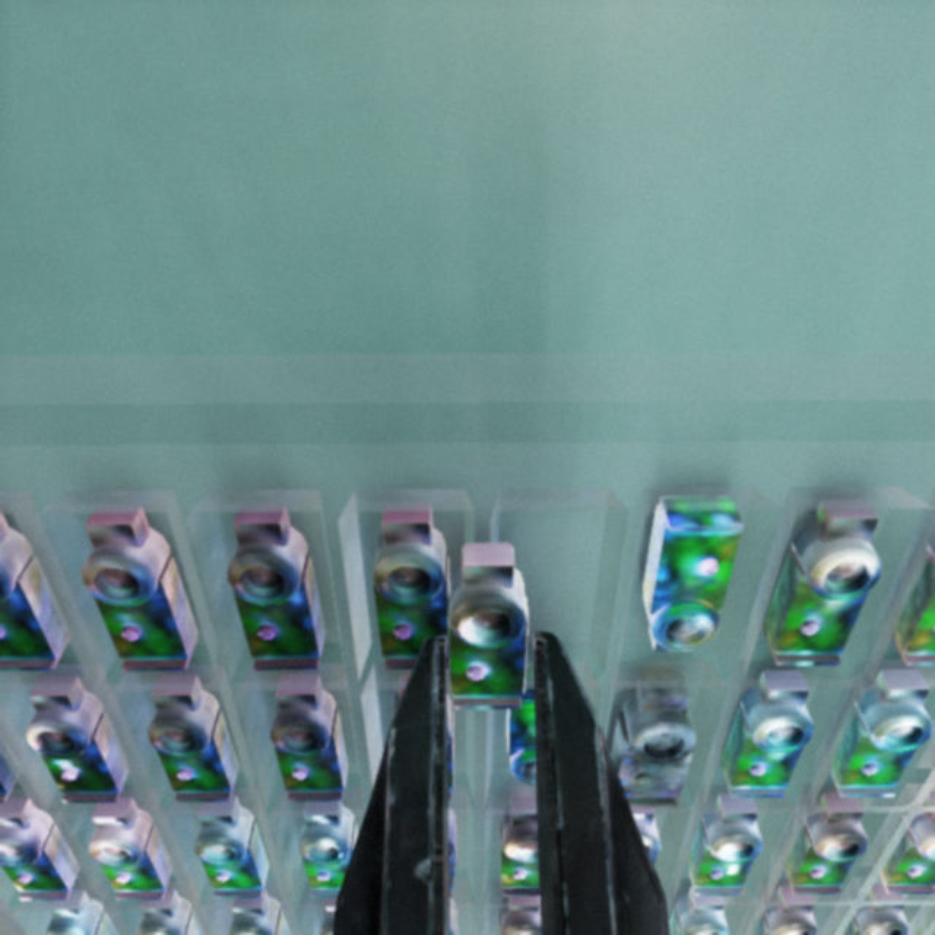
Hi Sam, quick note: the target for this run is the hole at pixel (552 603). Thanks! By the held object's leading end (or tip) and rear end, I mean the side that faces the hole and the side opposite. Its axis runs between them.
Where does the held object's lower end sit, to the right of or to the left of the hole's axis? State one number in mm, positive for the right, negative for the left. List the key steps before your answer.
Leading end at [487, 611], hole at [552, 603]
Gap along the axis ≈ 1.6 mm
Pushed straight in, it lands at [486, 604]
Its miss has a component of 65.1 px to the left
Scale that way ≈ 5.87 px/mm
Offset = 65.1 / 5.87 = 11.1 mm
So: -11.1

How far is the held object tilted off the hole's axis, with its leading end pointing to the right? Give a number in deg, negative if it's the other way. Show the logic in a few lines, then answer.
Leading end at [487, 611]
10 mm back along its center line: [488, 659]
If it were straight, that would be at [488, 657]
The difference has a component of 0.2 px to the left
At about 6.29 px/mm, that's 0.2 / 6.29 = 0.0 mm
Its rear end leans asin(0.0 / 10) = 0° that way
So: 0

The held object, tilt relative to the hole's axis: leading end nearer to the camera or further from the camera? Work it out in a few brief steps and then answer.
Leading end at [487, 611]
10 mm back along its center line: [488, 659]
If it were straight, that would be at [488, 657]
The difference has a component of 1.7 px further from the camera
At about 4.2 px/mm, that's 1.7 / 4.2 = 0.4 mm
Its rear end leans asin(0.4 / 10) = 2° that way, so its leading end points nearer to the camera
So: nearer
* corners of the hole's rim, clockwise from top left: [490, 510], [629, 510], [603, 680], [487, 681]
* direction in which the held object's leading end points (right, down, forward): [-0.01, -0.62, 0.79]
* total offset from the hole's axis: 11.1 mm
